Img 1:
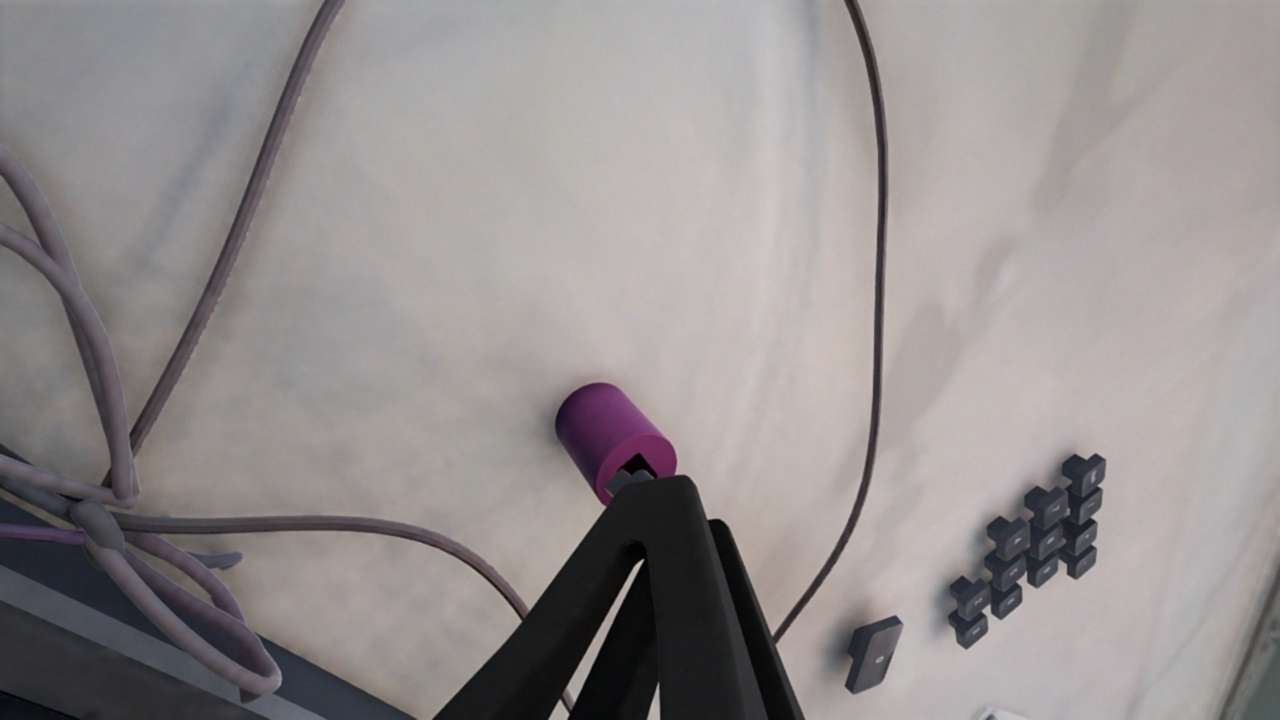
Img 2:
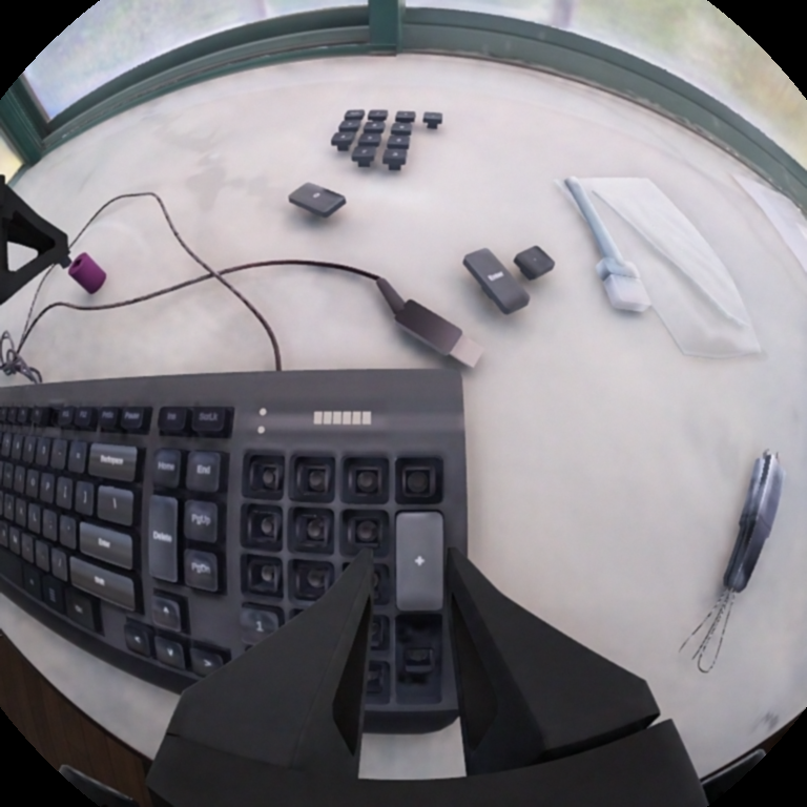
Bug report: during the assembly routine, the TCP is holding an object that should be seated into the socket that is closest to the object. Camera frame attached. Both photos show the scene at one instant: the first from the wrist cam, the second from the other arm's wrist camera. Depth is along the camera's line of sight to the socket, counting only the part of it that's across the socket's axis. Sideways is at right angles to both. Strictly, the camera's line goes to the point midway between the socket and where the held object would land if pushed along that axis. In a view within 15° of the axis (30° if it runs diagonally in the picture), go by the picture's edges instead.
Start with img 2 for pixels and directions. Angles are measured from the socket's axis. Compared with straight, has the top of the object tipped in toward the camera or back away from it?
It has tipped 5 degrees back away from the camera.

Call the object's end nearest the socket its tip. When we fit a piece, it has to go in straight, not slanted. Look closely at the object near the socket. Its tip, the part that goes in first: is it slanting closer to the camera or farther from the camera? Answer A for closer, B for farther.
A

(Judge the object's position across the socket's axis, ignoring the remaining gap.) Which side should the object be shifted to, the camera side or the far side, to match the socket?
The camera side, 1.4 mm.

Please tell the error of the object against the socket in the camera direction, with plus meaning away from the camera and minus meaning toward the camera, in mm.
+1.4 mm

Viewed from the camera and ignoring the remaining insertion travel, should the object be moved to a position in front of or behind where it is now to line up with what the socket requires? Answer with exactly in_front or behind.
in_front

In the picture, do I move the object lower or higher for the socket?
Move it higher in the picture.

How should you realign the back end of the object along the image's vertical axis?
Tilt it down

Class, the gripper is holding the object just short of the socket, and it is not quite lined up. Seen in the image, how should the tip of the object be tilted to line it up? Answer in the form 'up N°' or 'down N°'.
up 7°

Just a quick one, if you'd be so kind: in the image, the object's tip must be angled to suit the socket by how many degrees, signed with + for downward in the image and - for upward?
-7°
